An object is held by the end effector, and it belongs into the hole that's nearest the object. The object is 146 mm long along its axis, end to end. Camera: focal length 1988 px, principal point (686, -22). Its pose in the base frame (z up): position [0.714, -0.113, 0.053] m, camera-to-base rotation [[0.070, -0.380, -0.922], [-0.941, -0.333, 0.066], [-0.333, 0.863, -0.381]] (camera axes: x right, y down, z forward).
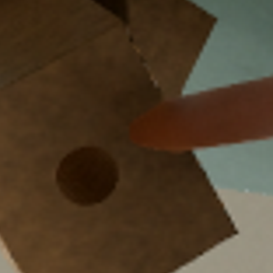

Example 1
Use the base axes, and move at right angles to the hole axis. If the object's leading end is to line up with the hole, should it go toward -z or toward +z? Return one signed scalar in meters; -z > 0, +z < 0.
-0.0078

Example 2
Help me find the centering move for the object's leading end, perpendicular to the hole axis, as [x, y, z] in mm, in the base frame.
[-0.6, 3.3, 7.8]

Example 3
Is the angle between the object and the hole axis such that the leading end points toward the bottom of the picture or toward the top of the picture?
down

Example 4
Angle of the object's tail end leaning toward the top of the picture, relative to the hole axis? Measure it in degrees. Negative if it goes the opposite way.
+15

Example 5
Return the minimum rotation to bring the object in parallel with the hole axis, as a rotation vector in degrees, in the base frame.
[-9, -14, -3]

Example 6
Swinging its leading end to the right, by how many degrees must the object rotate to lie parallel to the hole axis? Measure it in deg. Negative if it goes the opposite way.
+6

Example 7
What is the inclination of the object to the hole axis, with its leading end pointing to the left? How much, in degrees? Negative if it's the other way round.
+6

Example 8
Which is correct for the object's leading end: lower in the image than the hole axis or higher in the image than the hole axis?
higher

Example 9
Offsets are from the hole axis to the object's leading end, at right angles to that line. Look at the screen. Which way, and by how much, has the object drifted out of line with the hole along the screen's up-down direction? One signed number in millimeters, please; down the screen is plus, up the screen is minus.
-5.5 mm

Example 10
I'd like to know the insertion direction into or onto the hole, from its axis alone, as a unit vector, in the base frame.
[-0.78, 0.56, -0.30]

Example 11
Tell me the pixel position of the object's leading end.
(142, 131)

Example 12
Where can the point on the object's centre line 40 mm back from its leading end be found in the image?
(263, 107)

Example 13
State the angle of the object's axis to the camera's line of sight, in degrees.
19°

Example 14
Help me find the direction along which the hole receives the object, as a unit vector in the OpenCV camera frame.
[-0.48, -0.15, 0.87]

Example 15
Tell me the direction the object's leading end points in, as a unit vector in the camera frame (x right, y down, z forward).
[-0.56, 0.13, 0.82]

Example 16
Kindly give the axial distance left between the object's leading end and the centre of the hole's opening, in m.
0.0023 m

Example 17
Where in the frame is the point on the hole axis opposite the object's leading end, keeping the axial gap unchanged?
(91, 180)

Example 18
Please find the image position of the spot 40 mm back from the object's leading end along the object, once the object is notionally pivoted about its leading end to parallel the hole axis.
(231, 209)

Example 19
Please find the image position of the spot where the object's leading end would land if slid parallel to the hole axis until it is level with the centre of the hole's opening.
(137, 127)
